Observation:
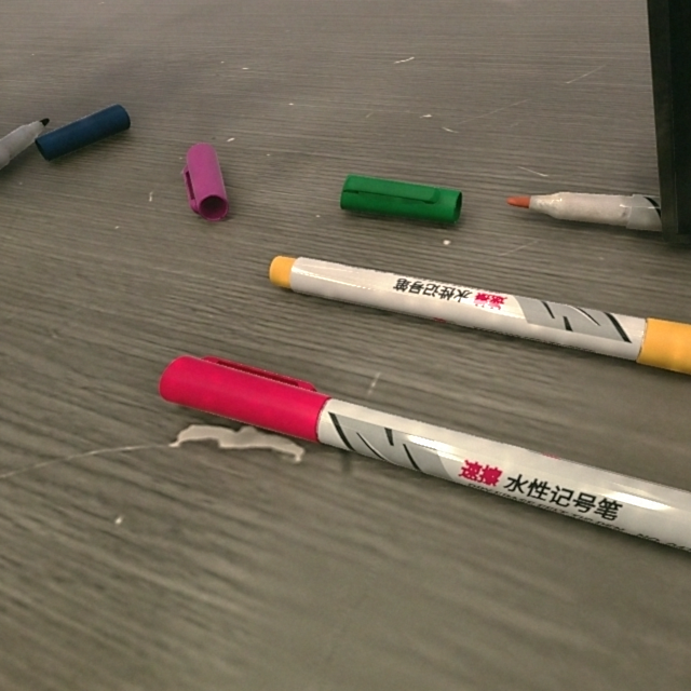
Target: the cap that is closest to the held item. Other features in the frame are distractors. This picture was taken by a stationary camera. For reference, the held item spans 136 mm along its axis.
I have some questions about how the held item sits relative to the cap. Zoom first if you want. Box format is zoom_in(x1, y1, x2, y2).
zoom_in(410, 70, 600, 260)
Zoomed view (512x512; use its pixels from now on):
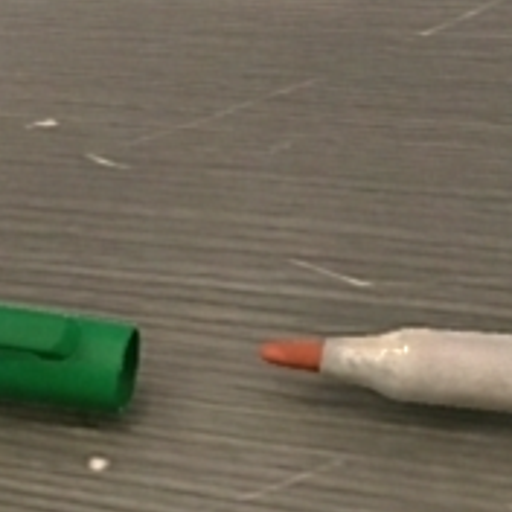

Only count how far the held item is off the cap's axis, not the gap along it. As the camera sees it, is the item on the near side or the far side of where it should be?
the far side

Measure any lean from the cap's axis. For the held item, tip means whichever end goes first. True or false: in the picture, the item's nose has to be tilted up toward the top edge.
True

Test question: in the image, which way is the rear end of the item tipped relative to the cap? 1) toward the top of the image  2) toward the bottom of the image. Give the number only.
1

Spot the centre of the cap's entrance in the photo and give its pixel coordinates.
(129, 370)

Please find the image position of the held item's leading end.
(259, 352)

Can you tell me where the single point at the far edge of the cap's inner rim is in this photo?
(137, 371)

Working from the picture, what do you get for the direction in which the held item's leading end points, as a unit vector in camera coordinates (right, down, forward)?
[-0.93, -0.17, 0.32]

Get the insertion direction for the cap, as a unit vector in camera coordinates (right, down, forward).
[-0.91, -0.22, 0.35]

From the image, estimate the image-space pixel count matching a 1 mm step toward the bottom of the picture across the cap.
8.6

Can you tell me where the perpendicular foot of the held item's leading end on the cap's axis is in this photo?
(245, 386)

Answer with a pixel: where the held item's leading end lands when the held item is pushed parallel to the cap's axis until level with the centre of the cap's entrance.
(145, 337)
